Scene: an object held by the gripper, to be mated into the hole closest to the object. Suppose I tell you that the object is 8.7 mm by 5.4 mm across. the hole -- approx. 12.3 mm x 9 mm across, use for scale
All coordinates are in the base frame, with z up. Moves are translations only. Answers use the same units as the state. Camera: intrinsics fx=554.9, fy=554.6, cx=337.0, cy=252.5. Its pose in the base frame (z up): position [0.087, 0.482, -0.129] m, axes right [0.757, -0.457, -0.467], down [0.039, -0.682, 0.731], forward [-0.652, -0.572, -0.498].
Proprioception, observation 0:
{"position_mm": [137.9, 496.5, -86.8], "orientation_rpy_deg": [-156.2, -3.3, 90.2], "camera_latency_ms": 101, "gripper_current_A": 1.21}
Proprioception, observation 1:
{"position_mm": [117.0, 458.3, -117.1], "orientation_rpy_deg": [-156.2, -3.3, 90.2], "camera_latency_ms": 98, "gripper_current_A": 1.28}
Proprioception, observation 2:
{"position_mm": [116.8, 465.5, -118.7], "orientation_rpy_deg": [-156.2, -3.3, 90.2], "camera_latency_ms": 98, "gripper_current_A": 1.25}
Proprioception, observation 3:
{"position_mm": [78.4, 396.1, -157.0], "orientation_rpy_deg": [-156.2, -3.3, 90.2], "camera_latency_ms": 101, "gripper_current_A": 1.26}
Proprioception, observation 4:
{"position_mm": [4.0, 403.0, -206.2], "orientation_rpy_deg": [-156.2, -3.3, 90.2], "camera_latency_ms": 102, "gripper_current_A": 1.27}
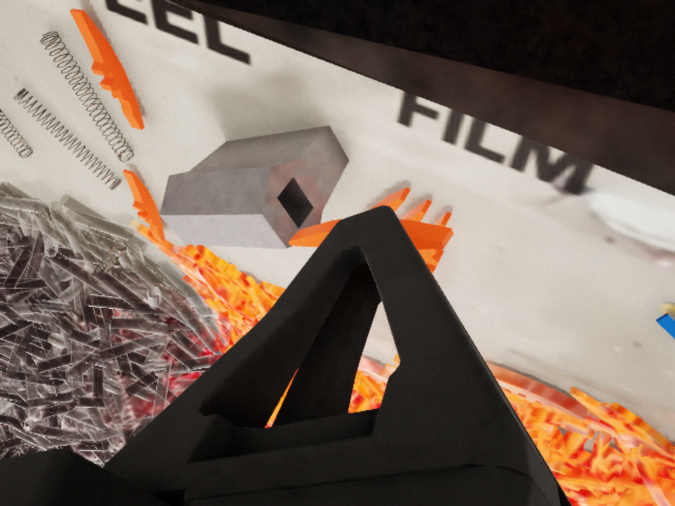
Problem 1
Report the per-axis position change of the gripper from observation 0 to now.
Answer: [-133.9, -93.5, -119.4]
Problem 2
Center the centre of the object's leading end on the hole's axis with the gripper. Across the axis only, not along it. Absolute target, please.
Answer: [4.0, 405.6, -217.5]
